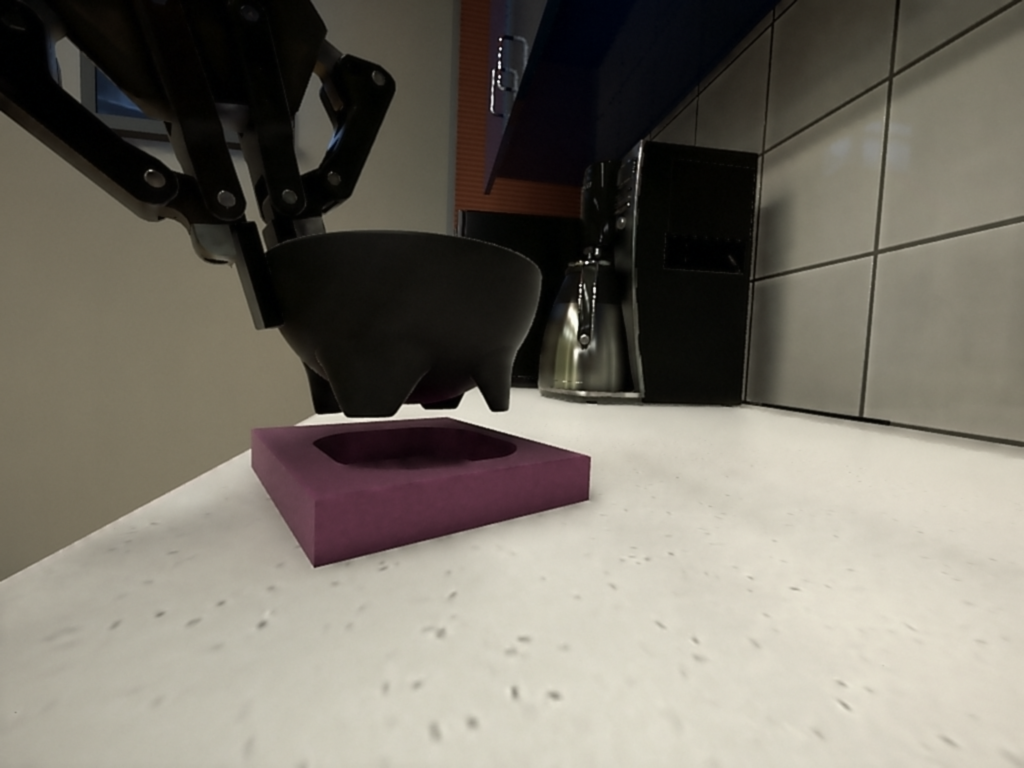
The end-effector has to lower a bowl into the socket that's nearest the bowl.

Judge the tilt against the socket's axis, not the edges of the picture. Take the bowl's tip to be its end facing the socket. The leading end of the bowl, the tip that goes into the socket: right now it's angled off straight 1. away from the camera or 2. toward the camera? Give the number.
2
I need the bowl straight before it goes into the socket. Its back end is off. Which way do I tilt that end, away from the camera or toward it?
Toward the camera.
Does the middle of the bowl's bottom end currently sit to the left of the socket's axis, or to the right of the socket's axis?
Left
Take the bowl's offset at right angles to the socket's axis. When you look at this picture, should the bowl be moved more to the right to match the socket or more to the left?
right
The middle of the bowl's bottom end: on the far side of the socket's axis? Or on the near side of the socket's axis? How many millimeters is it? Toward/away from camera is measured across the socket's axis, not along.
Can't tell exactly from this view: somewhere between 4 mm to the near side and 6 mm to the far side. A closer look or another angle would help.
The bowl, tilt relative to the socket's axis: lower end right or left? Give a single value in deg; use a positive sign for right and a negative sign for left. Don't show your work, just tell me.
2
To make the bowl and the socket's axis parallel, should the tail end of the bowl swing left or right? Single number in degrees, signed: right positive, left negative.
2
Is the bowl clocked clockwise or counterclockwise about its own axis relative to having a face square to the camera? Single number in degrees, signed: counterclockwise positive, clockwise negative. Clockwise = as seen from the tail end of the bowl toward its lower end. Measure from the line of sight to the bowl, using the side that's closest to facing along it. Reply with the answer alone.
23
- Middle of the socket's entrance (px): [417, 443]
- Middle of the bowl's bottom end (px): [412, 412]
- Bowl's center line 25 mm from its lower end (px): [411, 358]
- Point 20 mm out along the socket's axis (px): [418, 401]
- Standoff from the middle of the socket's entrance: 15 mm
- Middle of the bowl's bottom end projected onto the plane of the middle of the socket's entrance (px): [411, 444]
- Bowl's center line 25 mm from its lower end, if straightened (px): [413, 358]
